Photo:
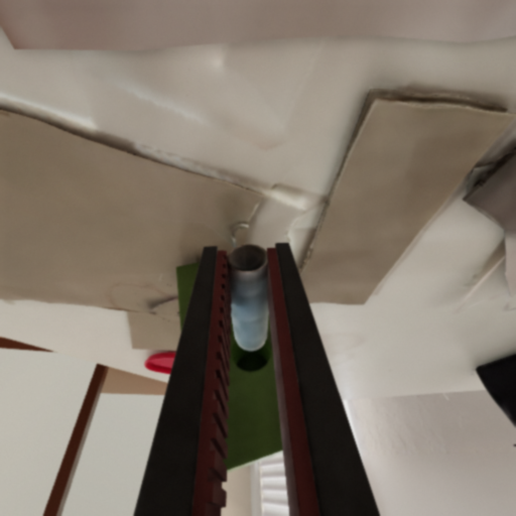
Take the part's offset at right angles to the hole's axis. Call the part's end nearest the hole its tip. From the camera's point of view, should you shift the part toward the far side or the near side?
The far side

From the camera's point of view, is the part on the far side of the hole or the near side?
The near side

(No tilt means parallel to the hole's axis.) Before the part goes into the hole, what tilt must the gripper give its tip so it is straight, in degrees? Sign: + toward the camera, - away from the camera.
-6°

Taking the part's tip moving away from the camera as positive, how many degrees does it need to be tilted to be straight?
6°

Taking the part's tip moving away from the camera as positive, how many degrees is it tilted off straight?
-6°
